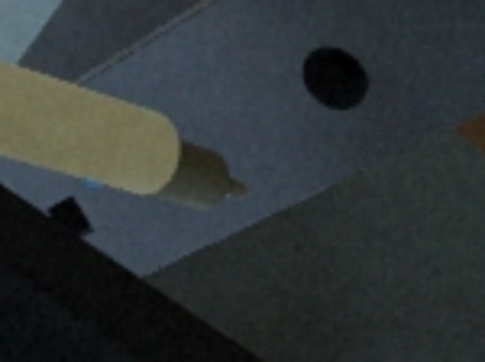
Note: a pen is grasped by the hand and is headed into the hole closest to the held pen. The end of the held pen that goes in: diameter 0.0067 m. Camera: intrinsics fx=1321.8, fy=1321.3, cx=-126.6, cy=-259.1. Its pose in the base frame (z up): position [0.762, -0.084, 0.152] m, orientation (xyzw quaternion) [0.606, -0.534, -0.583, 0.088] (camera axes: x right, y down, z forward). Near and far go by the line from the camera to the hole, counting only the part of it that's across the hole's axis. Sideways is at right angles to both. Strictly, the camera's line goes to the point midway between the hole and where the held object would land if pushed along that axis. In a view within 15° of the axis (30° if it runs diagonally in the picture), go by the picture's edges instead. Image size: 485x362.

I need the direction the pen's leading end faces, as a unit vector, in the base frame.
[-0.80, -0.48, -0.37]
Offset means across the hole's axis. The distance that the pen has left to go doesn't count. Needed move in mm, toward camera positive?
3.3 mm
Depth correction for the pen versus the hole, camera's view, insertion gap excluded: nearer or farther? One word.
nearer
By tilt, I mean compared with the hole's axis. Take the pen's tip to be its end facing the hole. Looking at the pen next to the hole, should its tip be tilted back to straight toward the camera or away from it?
Its tip should be tilted back toward the camera.
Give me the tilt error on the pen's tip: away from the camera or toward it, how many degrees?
Away from the camera, 13°
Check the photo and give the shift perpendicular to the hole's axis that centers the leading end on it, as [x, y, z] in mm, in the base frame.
[2.7, 0.7, -2.5]
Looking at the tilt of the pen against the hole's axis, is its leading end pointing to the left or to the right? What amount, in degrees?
right, 33°
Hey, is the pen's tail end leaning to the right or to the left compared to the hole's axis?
left
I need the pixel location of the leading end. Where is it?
[245, 191]
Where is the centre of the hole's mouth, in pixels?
[334, 78]
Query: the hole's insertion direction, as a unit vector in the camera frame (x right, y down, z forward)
[0.62, -0.16, 0.77]
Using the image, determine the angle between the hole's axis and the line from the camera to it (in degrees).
30°
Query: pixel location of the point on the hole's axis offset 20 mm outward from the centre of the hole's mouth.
[277, 136]
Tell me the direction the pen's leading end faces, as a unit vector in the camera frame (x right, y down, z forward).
[0.78, 0.36, 0.50]
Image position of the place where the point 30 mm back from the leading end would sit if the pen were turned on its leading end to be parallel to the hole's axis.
[124, 317]
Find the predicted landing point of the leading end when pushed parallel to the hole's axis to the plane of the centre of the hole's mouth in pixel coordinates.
[329, 103]
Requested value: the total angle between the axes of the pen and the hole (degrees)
35°
